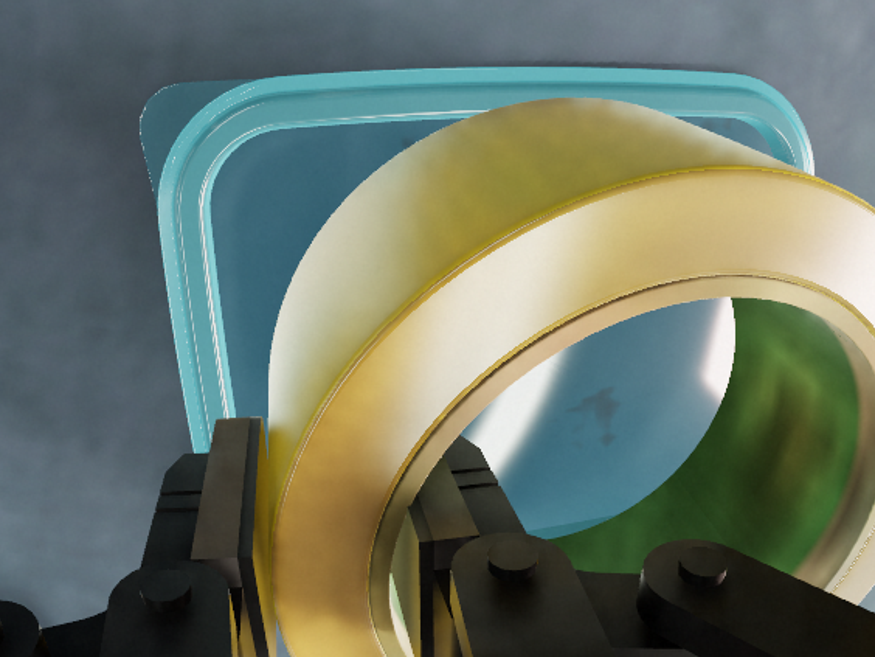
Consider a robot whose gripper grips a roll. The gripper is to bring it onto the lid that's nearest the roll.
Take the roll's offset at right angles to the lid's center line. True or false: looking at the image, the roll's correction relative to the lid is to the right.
True

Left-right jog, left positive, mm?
-1.3 mm

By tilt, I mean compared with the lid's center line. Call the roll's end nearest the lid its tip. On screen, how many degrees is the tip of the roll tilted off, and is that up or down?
7°, up

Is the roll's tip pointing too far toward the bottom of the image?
No
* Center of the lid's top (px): [534, 355]
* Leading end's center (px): [557, 386]
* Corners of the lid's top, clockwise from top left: [159, 106], [817, 91], [768, 515], [240, 609]
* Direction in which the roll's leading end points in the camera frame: [-0.20, -0.43, 0.88]
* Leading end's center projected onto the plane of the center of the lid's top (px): [528, 353]
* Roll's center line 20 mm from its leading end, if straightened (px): [599, 433]
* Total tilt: 7°
